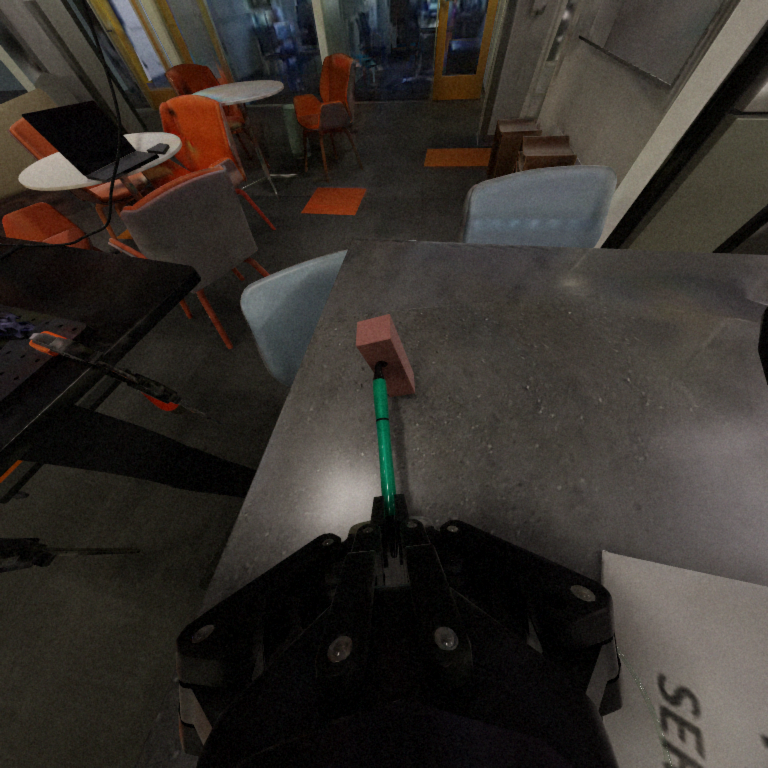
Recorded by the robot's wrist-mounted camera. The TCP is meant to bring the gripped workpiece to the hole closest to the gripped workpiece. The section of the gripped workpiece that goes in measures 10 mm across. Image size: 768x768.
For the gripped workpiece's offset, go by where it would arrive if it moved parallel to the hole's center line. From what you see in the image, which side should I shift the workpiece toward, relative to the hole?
The right

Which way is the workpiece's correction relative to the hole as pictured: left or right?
Right

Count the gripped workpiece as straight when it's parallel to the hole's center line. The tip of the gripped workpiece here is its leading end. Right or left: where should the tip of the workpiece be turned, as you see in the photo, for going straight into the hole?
right
